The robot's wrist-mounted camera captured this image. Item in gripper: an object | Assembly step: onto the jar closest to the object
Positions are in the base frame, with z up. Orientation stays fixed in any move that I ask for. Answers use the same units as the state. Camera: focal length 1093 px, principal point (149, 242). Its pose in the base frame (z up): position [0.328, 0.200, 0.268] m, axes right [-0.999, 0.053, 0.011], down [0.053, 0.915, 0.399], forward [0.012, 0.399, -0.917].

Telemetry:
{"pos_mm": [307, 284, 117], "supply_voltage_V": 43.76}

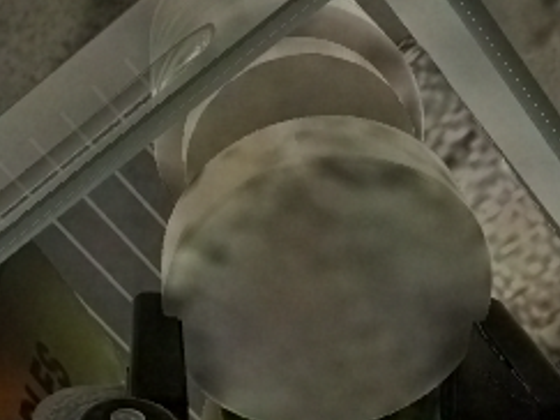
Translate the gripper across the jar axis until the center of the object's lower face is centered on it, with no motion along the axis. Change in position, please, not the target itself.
[-2, -3, 0]

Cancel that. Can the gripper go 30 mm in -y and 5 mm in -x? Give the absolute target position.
[302, 254, 117]
